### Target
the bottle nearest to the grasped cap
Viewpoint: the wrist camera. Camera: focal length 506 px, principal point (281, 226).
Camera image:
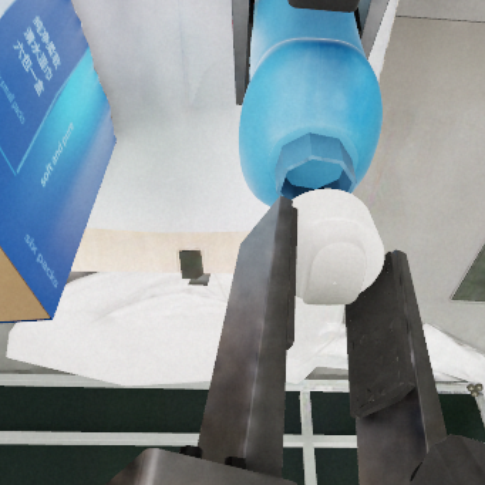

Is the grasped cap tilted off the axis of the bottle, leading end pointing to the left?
Yes

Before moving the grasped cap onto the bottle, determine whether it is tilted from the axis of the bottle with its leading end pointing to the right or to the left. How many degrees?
Left, 3.4°
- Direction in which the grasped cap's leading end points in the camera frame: [-0.07, -0.58, 0.81]
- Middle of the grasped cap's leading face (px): (322, 231)
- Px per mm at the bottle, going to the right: 3.0
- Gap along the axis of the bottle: 14.8 mm
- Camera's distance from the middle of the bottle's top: 16.8 cm

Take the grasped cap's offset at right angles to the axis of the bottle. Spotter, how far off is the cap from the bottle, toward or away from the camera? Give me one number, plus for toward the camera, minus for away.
-5.7 mm
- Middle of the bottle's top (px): (316, 187)
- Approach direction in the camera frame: [-0.03, -0.71, 0.70]
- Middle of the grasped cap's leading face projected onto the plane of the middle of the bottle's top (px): (318, 199)

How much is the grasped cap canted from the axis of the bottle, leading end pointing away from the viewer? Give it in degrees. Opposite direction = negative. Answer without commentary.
9.8

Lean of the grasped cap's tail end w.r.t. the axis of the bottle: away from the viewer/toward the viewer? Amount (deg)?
Toward, 9.8°
